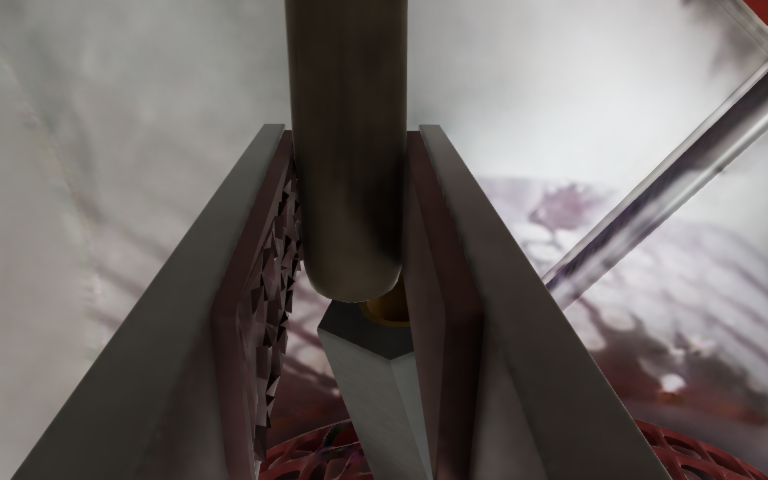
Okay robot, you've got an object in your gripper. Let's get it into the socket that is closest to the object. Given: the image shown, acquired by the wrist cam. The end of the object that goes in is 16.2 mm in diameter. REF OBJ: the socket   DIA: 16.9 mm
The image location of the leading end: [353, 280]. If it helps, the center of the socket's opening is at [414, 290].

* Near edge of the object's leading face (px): [359, 307]
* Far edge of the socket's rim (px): [405, 267]
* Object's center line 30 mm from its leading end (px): [349, 102]
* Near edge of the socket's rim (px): [425, 318]
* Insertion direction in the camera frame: [0.25, 0.85, 0.46]
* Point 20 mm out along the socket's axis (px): [385, 185]
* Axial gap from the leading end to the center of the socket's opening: 5.8 mm
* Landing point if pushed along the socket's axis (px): [363, 309]
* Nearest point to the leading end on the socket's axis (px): [406, 262]

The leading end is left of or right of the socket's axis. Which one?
Left

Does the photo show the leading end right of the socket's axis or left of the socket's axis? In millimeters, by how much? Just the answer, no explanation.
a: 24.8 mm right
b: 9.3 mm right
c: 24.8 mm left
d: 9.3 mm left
d

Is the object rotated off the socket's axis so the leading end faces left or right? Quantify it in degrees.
Left, 14°

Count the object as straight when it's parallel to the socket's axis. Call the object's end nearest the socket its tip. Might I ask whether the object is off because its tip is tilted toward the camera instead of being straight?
No

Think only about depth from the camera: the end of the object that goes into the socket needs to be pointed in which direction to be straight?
Toward the camera

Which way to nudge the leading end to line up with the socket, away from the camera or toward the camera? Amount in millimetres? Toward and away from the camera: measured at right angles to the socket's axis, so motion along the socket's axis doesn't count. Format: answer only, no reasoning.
Away, 0.8 mm

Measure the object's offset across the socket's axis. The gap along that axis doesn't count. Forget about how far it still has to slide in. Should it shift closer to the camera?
No
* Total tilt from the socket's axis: 15°
